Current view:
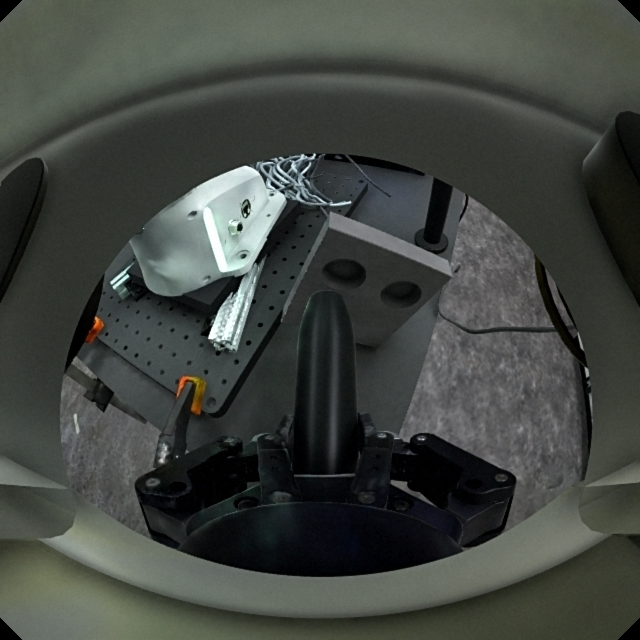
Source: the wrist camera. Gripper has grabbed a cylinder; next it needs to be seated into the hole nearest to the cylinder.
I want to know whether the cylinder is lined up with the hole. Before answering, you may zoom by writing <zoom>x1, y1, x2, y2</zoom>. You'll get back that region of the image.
<zoom>140, 170, 440, 470</zoom>
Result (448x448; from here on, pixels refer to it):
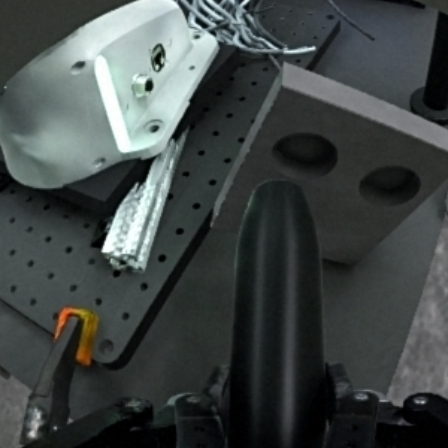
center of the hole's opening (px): [304, 157]
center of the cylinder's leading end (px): [278, 192]
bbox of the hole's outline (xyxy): [270, 132, 338, 179]
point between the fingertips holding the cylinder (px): [277, 386]
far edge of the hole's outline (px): [302, 179]
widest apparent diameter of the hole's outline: 67 px
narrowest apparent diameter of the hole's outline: 47 px
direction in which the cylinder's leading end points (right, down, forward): [0.01, -0.87, 0.49]
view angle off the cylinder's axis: 57°
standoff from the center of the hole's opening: 25 mm
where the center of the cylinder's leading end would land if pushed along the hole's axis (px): [281, 155]
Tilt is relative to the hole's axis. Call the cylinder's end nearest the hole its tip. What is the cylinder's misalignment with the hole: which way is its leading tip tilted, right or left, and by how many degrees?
Left, 4 degrees
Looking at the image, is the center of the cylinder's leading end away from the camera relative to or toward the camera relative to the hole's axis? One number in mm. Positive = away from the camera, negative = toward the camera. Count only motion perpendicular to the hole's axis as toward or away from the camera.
0
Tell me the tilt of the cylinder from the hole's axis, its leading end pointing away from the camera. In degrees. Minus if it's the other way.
-6
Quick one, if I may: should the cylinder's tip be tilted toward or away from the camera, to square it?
Away
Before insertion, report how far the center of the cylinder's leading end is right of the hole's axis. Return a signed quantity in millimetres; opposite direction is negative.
-12
